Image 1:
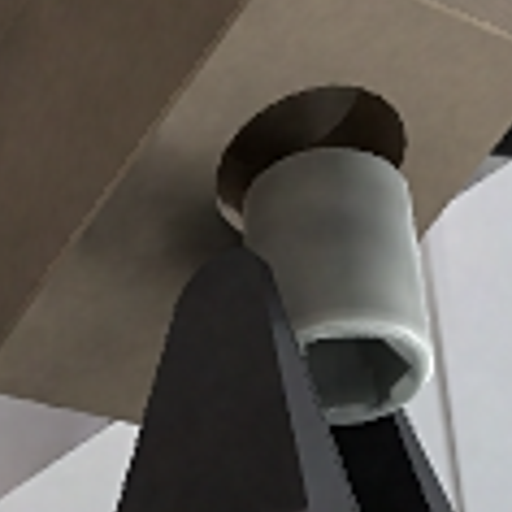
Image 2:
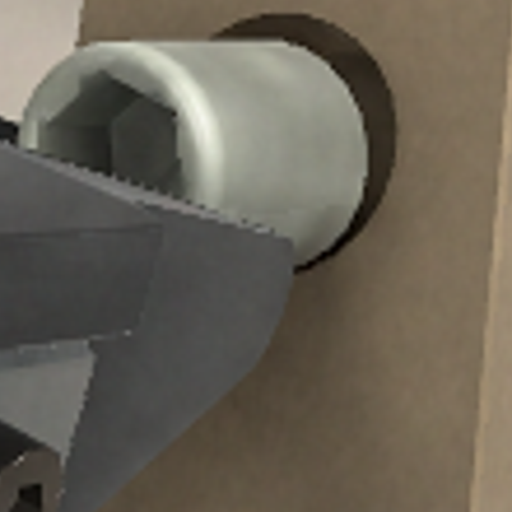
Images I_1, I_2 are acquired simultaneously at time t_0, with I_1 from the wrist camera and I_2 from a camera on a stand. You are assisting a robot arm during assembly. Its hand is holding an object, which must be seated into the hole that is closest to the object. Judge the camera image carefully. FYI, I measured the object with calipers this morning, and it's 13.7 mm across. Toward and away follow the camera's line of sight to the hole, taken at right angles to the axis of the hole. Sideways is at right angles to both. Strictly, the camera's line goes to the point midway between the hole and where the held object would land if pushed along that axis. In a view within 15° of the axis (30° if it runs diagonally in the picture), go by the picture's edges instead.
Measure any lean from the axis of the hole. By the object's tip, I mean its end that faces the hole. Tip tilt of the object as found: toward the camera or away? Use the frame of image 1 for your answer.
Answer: As found, the tip is tilted 2° toward the camera.

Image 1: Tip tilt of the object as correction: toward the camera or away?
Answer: As correction, the tip should be tilted 2° away from the camera.

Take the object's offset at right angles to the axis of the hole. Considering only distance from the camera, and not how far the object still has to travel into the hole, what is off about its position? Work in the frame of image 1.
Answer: It is too far from the camera

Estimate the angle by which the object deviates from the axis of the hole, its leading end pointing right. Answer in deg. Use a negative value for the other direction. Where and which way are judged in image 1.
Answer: 16

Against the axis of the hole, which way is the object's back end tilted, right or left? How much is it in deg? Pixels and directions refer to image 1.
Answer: 16° left
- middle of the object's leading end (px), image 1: (326, 197)
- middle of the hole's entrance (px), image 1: (312, 165)
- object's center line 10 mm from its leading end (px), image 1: (336, 295)
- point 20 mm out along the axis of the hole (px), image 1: (397, 335)
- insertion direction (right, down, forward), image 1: [-0.34, -0.55, 0.76]
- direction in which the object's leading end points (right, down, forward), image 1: [-0.09, -0.67, 0.73]
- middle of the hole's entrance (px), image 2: (271, 142)
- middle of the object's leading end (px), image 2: (274, 153)
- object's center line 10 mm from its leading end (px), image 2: (183, 160)
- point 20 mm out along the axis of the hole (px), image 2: (129, 67)
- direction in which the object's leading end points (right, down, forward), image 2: [0.53, 0.10, 0.84]
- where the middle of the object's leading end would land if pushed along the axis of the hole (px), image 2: (288, 161)
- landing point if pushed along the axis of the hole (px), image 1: (317, 179)

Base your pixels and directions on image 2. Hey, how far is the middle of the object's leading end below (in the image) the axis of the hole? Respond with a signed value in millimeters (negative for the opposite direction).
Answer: 0.5

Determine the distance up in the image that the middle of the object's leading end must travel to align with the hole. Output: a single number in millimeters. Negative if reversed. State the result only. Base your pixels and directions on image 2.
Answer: 0.5
